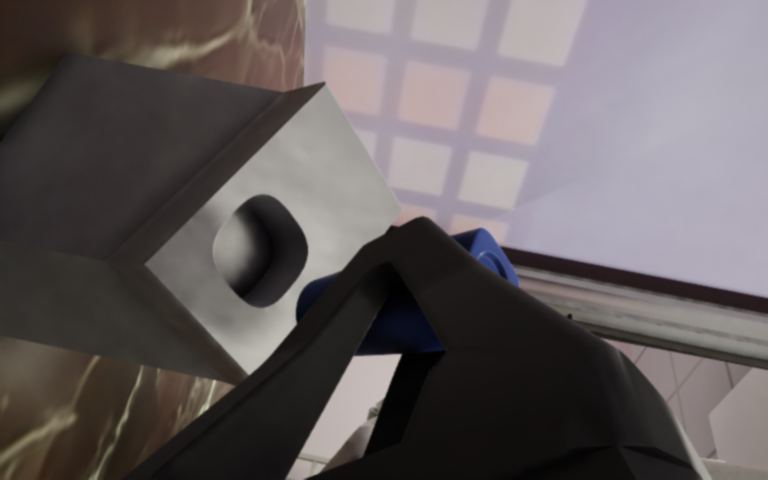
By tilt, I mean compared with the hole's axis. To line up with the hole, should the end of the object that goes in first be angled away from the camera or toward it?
away

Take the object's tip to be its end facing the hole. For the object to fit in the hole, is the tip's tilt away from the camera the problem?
No

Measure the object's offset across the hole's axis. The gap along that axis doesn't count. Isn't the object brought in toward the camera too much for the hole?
No

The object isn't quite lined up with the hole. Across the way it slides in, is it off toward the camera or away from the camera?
away

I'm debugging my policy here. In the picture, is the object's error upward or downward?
Downward

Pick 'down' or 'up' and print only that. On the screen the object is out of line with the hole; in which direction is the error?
down

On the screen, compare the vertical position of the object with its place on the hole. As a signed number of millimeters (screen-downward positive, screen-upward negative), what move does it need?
-13 mm

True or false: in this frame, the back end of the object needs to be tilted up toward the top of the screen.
False

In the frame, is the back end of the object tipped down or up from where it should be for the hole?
up

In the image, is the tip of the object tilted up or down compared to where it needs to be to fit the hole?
down
